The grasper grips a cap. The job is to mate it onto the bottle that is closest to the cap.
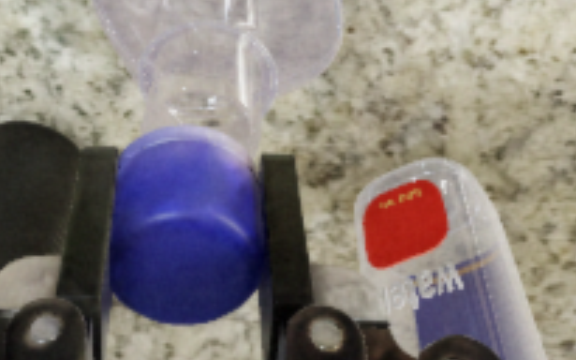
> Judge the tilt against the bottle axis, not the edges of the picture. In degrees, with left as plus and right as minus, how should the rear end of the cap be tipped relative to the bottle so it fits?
+5°
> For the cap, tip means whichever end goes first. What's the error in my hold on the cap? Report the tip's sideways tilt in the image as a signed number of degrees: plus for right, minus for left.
-5°
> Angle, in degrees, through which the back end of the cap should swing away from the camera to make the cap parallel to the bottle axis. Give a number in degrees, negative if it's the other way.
2
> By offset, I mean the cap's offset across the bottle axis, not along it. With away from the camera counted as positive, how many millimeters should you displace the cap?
-7 mm
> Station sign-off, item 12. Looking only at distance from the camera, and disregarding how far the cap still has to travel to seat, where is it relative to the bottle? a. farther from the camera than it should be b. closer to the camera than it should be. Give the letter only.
a
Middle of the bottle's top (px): [200, 135]
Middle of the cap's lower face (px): [185, 184]
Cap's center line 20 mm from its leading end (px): [183, 260]
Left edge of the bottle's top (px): [140, 126]
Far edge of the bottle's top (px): [193, 180]
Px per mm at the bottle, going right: 4.7
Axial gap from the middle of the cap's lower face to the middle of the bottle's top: 8 mm
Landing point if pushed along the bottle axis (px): [188, 158]
